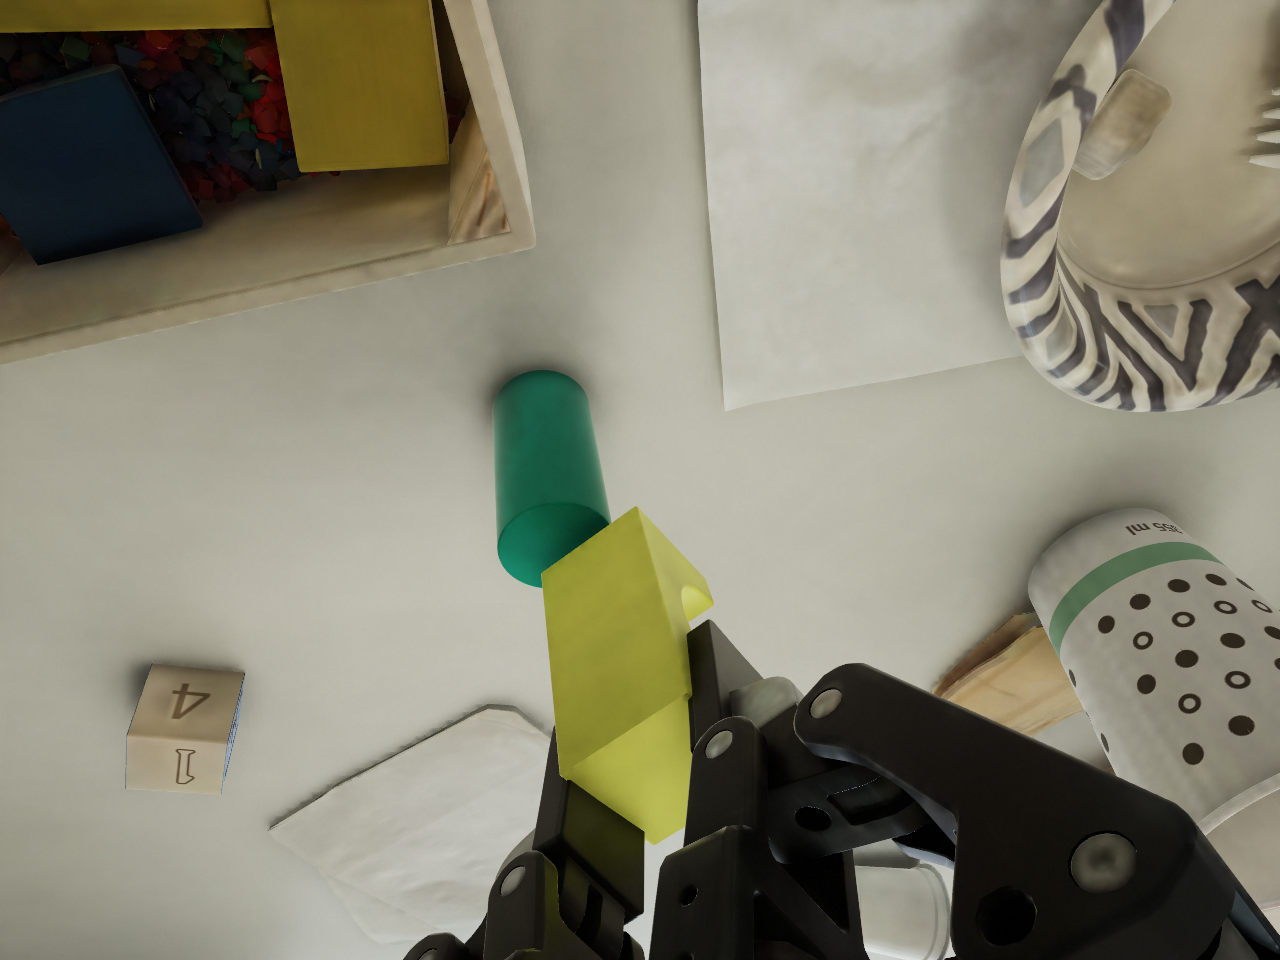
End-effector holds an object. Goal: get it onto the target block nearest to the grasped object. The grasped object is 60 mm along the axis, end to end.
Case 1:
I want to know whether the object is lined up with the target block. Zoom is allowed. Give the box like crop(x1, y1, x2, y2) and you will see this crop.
crop(380, 500, 840, 960)
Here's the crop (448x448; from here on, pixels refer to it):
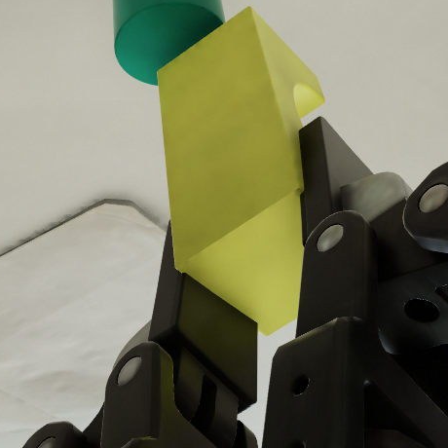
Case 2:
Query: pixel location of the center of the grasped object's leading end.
[238, 74]
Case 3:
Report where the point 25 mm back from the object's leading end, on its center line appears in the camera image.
[253, 141]
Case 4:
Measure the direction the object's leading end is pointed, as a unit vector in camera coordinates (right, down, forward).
[-0.15, -0.51, 0.85]
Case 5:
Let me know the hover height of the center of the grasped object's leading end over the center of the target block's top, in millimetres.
8.0
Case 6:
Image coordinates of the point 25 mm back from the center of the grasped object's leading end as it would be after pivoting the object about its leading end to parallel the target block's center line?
[253, 151]
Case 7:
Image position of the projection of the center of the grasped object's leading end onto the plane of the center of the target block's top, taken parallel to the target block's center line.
[234, 52]
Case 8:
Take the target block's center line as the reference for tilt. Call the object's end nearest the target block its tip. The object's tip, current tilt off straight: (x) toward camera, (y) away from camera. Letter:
y
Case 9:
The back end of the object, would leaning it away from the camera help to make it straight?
Yes
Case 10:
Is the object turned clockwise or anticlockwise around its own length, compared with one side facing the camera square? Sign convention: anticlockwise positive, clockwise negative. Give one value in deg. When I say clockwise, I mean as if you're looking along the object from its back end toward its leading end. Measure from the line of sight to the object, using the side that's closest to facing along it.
27
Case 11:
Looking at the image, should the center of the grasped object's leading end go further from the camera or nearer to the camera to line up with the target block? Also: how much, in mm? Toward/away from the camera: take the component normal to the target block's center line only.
5.2 mm nearer
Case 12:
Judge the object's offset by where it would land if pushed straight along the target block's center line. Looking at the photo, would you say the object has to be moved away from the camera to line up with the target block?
No
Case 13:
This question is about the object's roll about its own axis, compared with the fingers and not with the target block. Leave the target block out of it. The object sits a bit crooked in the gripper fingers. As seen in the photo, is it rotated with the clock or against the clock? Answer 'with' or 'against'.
with
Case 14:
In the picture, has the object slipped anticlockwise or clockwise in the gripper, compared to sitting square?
clockwise
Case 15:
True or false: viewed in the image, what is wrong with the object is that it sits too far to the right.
True
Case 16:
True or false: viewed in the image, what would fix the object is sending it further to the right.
False
